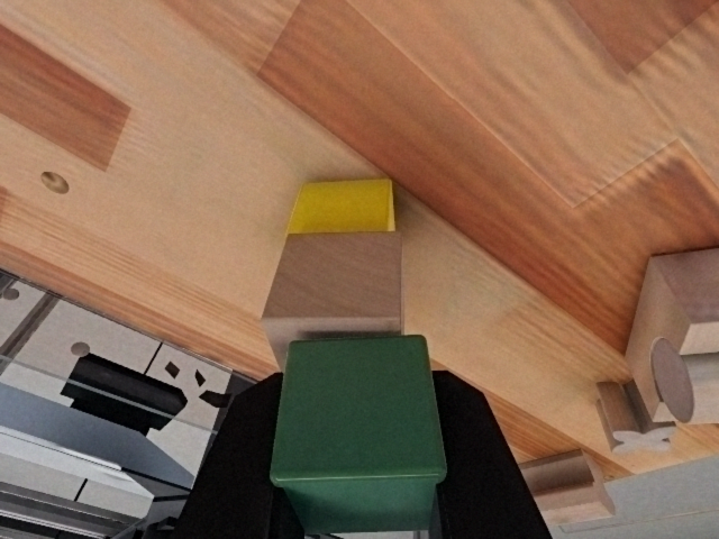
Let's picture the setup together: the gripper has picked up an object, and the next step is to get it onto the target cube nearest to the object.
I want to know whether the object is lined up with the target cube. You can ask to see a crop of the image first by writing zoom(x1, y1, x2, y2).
zoom(110, 199, 450, 539)
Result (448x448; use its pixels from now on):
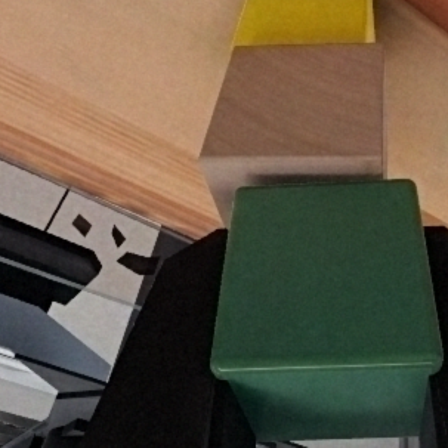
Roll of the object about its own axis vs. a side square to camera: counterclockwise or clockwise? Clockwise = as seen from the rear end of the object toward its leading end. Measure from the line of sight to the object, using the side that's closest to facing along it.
Counterclockwise
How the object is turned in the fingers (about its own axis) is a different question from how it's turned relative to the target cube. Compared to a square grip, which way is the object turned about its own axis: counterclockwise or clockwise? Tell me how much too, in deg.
0°
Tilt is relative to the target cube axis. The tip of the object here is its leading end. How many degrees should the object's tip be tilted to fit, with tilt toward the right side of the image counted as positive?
5°
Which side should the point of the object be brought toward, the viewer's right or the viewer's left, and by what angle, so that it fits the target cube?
The viewer's right, 5°
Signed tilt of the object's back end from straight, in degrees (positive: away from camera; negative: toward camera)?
-2°
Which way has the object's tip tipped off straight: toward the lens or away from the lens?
Away from the lens, by 2°.
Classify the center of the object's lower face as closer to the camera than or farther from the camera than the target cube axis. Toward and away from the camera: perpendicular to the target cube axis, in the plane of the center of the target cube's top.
Farther
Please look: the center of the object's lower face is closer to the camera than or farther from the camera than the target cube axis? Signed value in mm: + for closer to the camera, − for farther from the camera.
-1.8
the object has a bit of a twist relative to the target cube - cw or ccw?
cw
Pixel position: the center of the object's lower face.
(329, 231)
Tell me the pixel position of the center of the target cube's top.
(299, 213)
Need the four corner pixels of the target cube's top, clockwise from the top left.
(195, 160), (383, 161), (387, 258), (234, 254)
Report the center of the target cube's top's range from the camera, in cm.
9.9 cm
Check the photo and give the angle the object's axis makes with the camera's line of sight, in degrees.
57
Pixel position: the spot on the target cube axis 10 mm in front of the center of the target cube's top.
(292, 266)
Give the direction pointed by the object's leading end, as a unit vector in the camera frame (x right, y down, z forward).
[-0.01, -0.68, 0.73]
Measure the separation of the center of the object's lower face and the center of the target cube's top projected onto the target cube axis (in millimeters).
1.7
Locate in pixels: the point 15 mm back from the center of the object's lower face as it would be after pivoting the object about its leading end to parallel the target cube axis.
(322, 315)
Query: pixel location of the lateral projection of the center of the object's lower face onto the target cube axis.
(298, 221)
